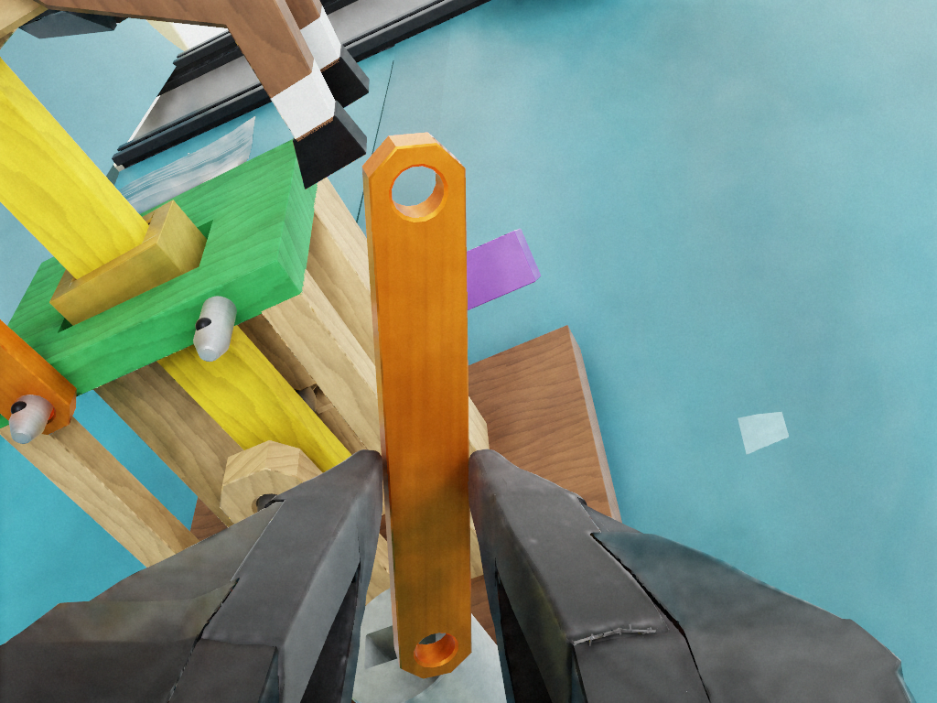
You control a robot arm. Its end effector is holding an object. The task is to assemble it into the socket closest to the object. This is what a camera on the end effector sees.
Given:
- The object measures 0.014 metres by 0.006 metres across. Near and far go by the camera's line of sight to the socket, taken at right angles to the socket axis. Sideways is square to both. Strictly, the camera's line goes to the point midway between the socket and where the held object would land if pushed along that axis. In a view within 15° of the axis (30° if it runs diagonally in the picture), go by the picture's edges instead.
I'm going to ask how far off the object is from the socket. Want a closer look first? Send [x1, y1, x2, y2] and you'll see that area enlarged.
[180, 223, 660, 703]
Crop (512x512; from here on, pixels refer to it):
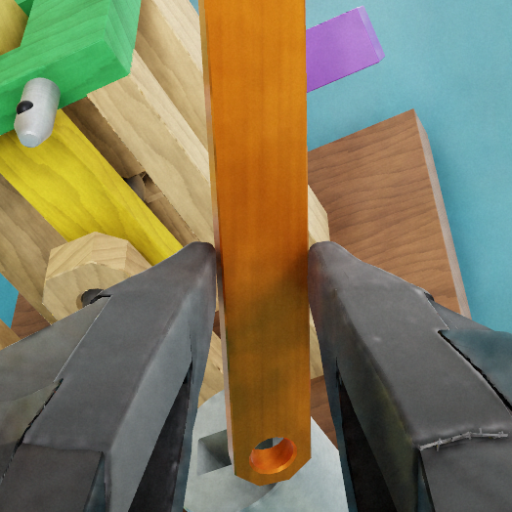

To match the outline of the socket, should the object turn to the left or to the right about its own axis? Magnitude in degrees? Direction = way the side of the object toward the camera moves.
Left, 15 degrees

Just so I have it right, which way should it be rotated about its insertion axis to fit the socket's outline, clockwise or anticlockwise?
Clockwise
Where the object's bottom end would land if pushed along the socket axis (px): [279, 481]

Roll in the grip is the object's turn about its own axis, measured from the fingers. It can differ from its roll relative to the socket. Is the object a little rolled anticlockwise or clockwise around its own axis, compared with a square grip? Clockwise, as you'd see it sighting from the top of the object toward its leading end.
Anticlockwise
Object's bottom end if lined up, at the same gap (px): [225, 434]

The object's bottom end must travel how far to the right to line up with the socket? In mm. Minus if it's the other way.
-2

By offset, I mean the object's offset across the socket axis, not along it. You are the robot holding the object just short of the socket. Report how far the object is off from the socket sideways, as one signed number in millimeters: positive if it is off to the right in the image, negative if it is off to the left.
+2 mm

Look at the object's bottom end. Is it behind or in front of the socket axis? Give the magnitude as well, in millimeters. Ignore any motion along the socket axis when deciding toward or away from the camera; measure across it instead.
In front, 15 mm

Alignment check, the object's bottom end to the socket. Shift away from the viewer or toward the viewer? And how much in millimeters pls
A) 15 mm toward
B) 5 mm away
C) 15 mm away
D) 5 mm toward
C
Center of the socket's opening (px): [234, 444]
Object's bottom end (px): [270, 471]
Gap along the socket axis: 4 mm

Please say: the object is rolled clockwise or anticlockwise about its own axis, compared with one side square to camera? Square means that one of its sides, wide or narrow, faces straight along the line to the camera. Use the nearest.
Anticlockwise

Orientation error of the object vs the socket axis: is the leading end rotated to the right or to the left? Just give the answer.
Left

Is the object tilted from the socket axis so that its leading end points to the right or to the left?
Left
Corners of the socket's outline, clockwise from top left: [198, 438], [272, 413], [272, 451], [196, 476]
